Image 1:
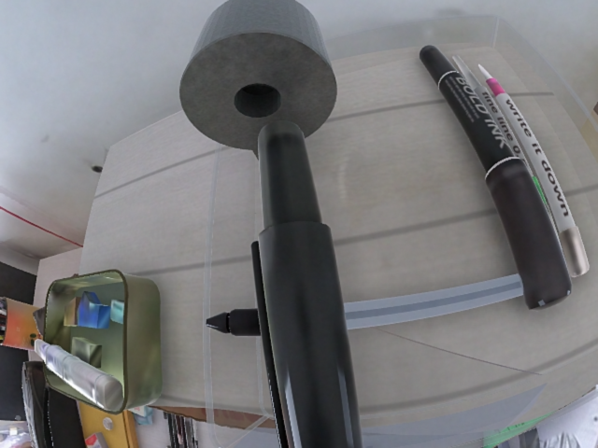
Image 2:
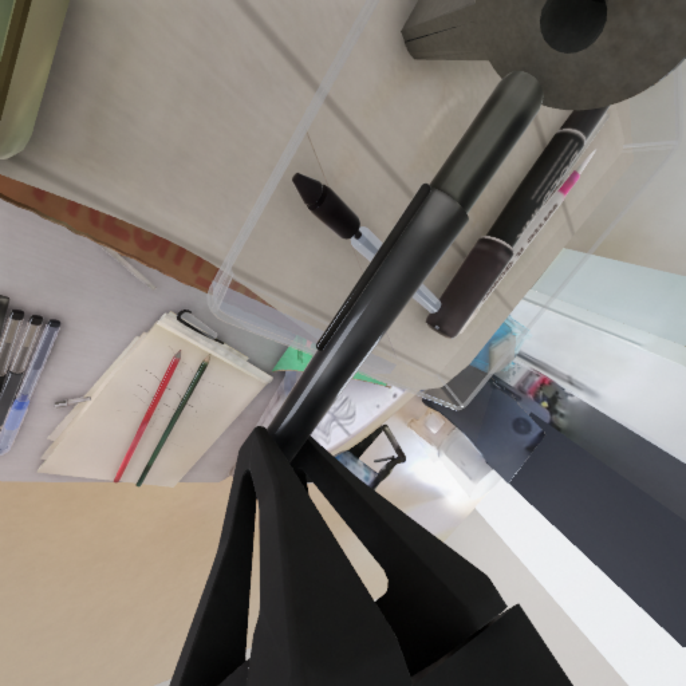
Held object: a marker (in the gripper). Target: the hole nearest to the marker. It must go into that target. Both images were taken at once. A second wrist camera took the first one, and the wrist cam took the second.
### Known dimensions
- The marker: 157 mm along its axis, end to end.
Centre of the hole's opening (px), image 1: [257, 101]
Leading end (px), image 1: [279, 130]
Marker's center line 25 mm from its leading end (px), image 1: [290, 207]
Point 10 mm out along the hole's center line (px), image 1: [256, 123]
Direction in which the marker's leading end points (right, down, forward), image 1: [-0.14, -0.92, 0.36]
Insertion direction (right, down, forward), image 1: [-0.07, -0.91, 0.41]
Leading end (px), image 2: [525, 87]
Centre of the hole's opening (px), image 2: [571, 20]
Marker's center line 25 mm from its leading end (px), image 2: [460, 181]
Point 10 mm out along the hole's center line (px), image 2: [540, 66]
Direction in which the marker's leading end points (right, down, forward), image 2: [0.54, -0.79, -0.29]
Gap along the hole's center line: 9.6 mm
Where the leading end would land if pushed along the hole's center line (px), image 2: [551, 48]
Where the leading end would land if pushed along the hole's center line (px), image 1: [278, 109]
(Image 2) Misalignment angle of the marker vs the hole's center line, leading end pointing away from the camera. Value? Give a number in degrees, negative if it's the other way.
-5.0
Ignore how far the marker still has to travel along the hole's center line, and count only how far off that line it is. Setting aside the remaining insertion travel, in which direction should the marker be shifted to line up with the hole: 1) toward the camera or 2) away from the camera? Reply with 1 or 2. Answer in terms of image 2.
1
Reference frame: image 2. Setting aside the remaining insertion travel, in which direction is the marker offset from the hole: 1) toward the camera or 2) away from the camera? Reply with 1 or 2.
2
